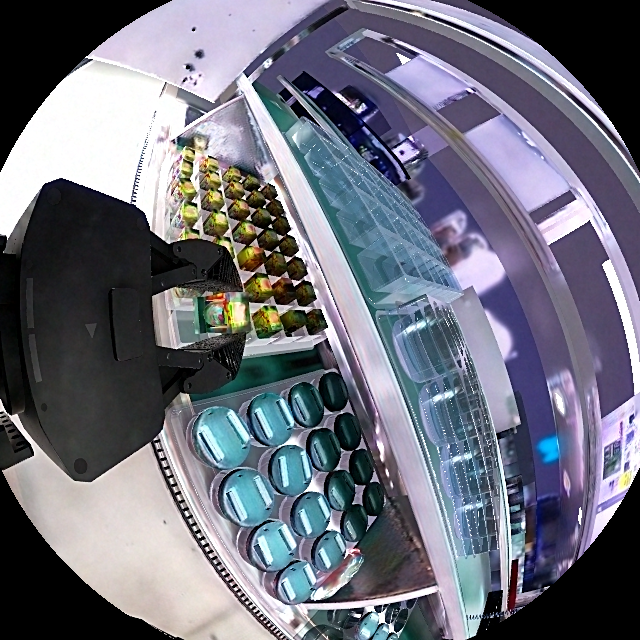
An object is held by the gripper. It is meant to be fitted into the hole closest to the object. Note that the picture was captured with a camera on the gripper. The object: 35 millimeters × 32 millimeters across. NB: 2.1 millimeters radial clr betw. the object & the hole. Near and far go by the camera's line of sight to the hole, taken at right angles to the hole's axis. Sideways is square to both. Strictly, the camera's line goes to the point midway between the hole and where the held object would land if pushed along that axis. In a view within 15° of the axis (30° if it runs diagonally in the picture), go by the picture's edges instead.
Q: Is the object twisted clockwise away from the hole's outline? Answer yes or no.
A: No

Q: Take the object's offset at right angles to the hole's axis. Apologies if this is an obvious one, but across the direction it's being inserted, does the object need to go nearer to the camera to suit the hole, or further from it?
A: nearer

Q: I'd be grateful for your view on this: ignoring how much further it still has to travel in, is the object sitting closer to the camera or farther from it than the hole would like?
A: farther

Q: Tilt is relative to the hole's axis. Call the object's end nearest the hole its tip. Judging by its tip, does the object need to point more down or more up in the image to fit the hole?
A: down
